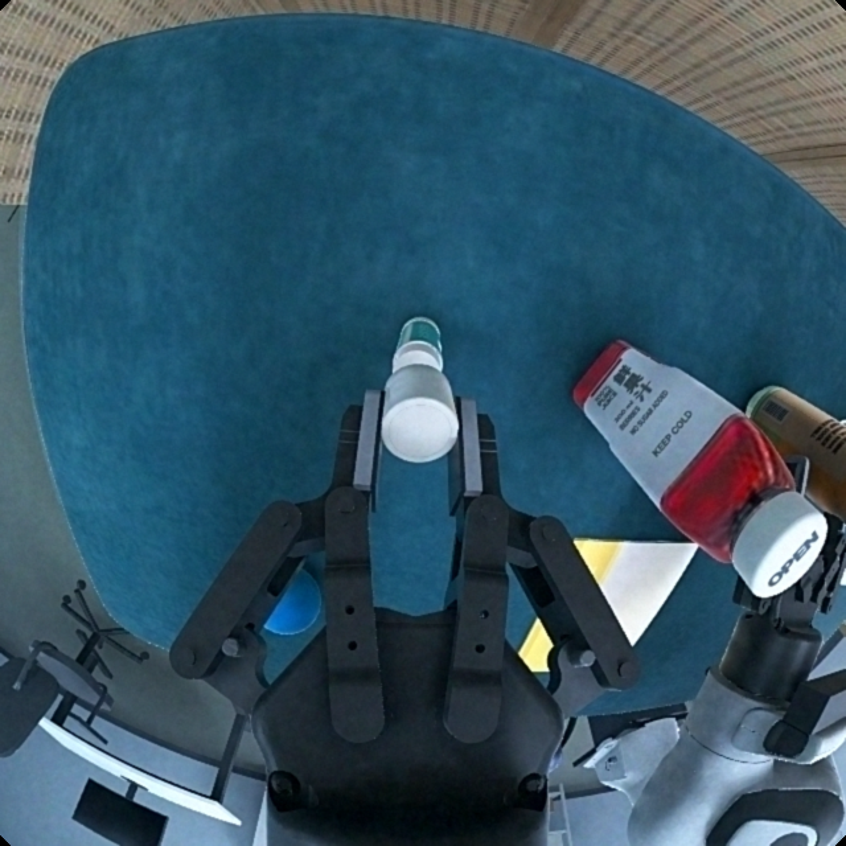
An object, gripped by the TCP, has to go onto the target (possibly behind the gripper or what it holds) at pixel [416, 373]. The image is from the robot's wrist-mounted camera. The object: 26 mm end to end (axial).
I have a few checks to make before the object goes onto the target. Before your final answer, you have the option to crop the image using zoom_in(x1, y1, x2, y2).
zoom_in(380, 310, 520, 450)
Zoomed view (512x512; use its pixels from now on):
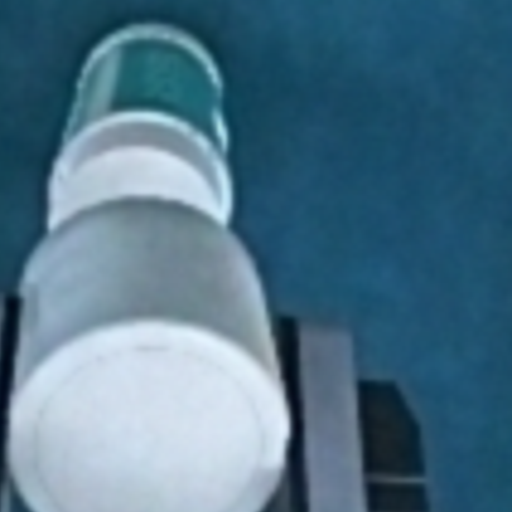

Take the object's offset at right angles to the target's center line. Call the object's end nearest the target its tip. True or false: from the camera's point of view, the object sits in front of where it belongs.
True

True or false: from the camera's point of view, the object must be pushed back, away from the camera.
True

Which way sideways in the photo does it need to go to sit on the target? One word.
left

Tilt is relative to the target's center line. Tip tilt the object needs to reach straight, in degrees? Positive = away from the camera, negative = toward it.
+7.7°

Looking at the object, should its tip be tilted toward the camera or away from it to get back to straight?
away

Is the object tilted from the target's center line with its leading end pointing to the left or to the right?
Left

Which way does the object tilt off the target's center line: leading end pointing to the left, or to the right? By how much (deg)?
Left, 4.3°
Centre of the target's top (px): [136, 232]
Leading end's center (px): [139, 307]
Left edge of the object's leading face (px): [16, 299]
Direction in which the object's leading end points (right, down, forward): [-0.04, -0.53, 0.84]
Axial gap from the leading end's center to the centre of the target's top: 34 mm
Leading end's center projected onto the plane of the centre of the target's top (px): [148, 211]
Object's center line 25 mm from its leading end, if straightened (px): [130, 407]
